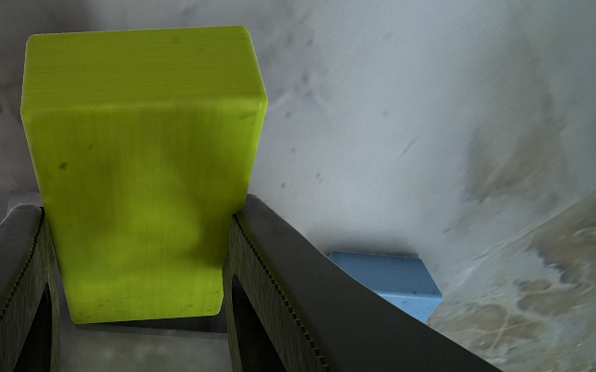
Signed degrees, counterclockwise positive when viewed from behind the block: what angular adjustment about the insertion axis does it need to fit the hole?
-1.5

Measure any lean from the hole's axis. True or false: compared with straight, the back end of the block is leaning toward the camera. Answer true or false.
true

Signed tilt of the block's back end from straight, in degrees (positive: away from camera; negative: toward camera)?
-15.8°

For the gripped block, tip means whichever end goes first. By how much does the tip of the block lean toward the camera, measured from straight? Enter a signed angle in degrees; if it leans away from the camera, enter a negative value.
-15.8°

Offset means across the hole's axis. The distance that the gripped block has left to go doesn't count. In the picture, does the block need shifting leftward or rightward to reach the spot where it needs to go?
It needs shifting rightward.

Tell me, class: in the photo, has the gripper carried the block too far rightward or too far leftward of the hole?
It has carried it too far leftward.

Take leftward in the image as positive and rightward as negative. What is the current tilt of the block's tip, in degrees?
-7.6°

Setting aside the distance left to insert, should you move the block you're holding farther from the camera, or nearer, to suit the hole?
Farther
